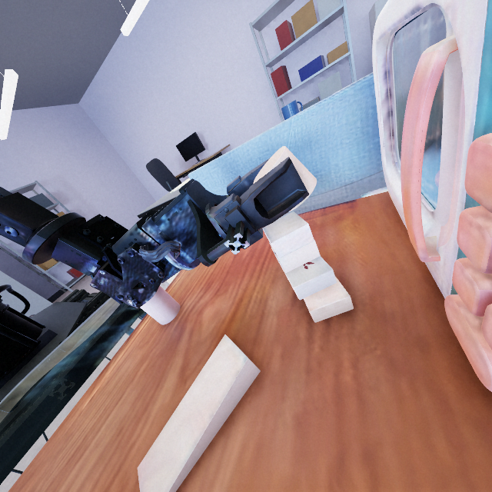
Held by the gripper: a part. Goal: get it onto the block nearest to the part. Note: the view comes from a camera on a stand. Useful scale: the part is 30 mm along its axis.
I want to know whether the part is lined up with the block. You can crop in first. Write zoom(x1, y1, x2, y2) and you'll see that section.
zoom(200, 130, 400, 330)
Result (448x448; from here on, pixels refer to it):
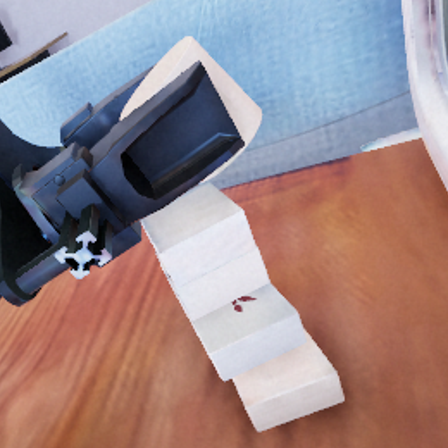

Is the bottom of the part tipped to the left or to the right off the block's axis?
right

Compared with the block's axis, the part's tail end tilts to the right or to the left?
left

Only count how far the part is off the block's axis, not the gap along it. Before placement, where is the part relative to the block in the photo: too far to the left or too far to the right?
It's too far to the right.

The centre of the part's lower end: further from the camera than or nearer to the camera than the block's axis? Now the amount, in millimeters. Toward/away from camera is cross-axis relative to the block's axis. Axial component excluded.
nearer, 0.3 mm

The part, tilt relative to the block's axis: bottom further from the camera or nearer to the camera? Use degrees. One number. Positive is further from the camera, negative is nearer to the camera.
-0.7
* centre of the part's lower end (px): [222, 146]
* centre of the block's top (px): [185, 213]
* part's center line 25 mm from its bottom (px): [164, 91]
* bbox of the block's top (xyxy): [138, 179, 244, 254]
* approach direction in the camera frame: [0.45, 0.75, 0.48]
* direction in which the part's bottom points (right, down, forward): [0.77, 0.56, 0.32]
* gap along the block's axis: 17.6 mm
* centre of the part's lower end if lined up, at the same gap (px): [166, 170]
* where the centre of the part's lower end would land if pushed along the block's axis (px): [238, 192]
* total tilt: 23.2°
